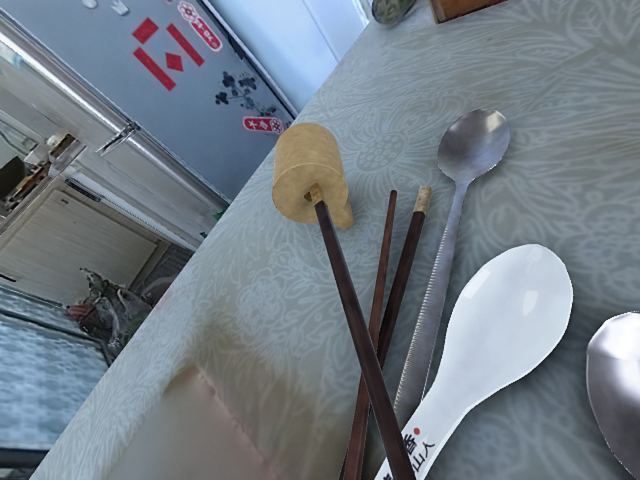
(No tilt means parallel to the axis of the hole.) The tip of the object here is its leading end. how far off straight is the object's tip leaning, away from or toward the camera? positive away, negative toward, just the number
+5.8°
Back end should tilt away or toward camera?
away
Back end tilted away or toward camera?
toward
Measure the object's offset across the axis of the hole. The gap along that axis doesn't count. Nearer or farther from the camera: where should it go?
farther
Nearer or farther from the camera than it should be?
nearer
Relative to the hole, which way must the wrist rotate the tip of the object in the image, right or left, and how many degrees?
Right, 6.1 degrees
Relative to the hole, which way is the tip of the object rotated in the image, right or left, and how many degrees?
Left, 6.1 degrees
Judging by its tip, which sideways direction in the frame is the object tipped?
Left
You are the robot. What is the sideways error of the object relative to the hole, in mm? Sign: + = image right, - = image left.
+4 mm
